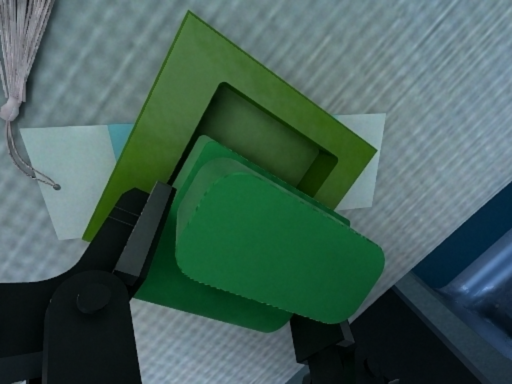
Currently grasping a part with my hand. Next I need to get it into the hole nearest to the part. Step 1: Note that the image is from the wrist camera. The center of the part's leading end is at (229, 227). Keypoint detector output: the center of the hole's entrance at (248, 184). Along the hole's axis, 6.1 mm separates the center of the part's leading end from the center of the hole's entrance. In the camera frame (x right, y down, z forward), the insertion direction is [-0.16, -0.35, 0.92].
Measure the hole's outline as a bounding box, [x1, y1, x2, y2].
[151, 78, 340, 261]
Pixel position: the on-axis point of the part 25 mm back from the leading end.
(241, 254)
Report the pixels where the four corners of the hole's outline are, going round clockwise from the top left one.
(221, 78), (340, 158), (268, 261), (151, 211)
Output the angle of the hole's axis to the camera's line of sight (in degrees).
20
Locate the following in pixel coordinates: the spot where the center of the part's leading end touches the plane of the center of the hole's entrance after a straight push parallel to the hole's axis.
(228, 221)
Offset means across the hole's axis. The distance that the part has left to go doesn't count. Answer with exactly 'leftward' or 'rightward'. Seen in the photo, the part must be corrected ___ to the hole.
rightward
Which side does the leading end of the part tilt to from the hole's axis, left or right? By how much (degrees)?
8 degrees left
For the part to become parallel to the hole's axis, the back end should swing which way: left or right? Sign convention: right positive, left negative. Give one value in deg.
-8
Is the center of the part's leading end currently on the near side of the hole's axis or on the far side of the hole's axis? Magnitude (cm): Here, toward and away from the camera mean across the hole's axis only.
1.7 cm to the far side
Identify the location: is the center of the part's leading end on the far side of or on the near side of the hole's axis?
Far side
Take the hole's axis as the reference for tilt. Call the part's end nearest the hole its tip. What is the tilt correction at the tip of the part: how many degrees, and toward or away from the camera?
2° toward the camera
